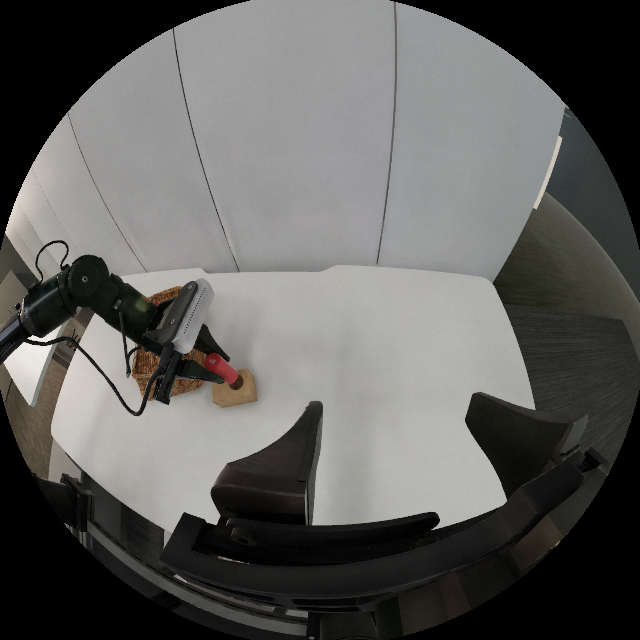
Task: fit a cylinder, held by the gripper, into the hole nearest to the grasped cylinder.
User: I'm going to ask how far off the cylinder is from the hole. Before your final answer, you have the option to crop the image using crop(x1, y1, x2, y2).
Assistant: crop(180, 320, 280, 420)
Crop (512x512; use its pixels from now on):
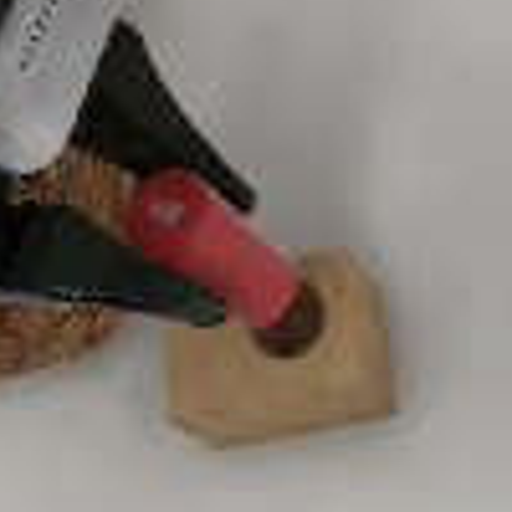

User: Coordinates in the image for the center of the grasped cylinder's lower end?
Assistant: (258, 287)

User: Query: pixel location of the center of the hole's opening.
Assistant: (286, 317)

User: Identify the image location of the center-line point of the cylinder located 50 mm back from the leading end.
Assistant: (181, 222)

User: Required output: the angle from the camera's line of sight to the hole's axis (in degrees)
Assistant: 30.1°

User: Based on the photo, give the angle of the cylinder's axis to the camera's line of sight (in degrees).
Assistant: 35.7°

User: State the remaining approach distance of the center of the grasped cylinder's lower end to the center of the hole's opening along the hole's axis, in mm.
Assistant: Can't tell exactly at this size: about 11 to 54 mm. A closer look would help.

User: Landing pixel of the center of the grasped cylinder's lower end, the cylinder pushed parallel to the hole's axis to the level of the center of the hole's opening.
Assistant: (298, 325)

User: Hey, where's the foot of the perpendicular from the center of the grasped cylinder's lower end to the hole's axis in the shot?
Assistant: (246, 279)
